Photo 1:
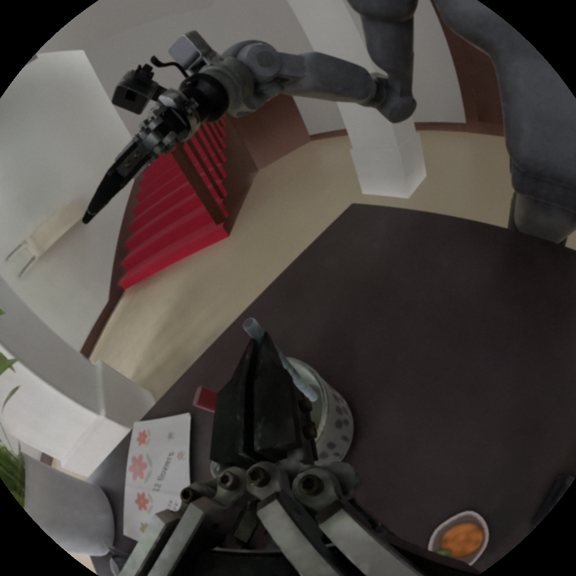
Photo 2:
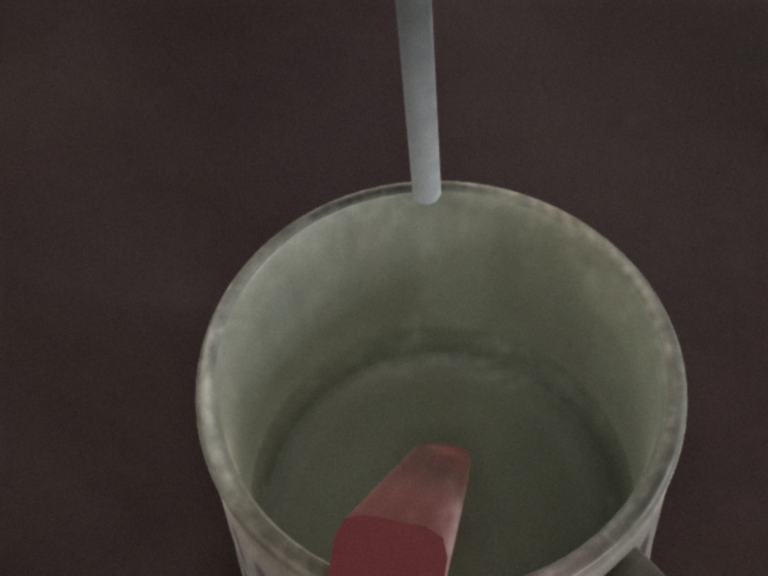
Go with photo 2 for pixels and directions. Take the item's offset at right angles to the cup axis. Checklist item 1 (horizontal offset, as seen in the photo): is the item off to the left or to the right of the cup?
Left

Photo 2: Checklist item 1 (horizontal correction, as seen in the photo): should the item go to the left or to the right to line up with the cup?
Right

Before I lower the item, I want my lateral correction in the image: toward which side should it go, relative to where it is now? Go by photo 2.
The right.

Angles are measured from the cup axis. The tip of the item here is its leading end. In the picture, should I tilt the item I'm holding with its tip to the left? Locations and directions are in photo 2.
Yes

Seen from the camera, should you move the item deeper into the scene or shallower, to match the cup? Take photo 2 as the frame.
Shallower

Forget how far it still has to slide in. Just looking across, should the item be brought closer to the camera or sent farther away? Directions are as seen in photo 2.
closer
